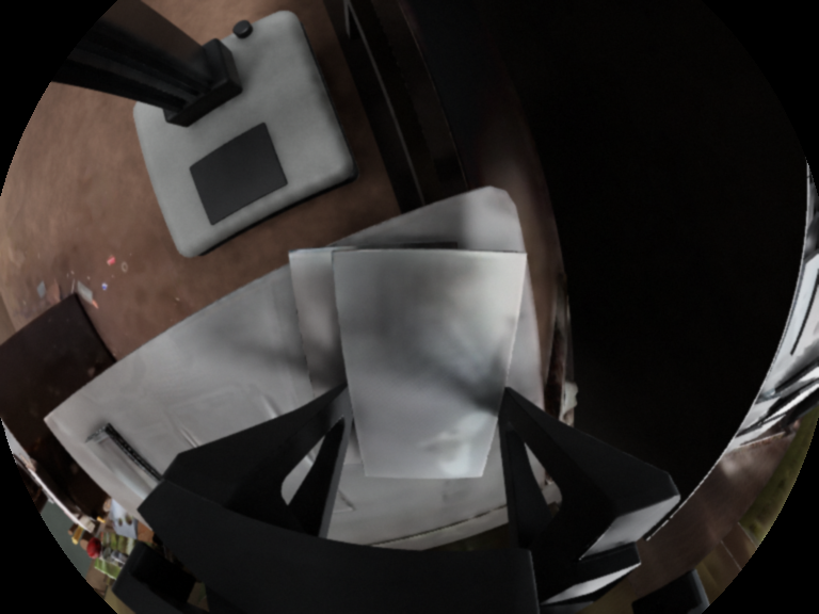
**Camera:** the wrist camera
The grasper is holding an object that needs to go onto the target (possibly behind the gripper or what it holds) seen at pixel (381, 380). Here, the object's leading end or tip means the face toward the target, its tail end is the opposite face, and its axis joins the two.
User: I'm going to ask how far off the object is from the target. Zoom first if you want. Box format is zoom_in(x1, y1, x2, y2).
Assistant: zoom_in(270, 150, 650, 530)
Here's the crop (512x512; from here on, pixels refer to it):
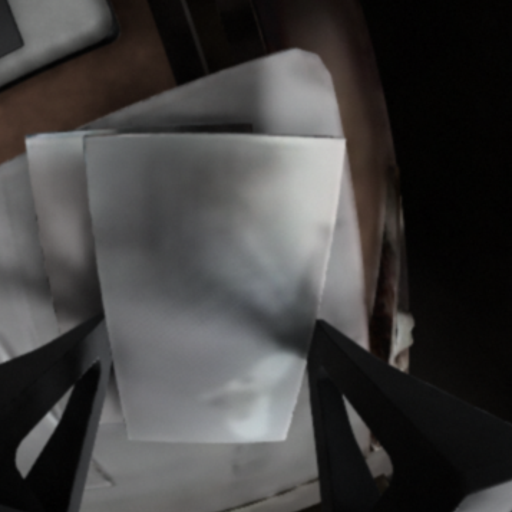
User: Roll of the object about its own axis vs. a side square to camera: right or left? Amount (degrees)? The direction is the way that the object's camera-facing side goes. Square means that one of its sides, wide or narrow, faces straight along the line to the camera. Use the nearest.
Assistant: right, 2°
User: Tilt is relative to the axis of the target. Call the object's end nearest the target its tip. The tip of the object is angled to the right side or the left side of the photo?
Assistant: It is angled to the right side.
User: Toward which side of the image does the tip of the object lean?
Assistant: Right
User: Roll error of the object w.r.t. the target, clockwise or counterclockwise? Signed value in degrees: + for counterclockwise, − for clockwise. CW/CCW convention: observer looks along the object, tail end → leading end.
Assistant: 0
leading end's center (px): (211, 329)
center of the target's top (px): (149, 310)
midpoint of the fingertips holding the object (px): (211, 334)
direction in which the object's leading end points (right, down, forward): [0.03, -0.41, 0.91]
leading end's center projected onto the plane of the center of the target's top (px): (203, 303)
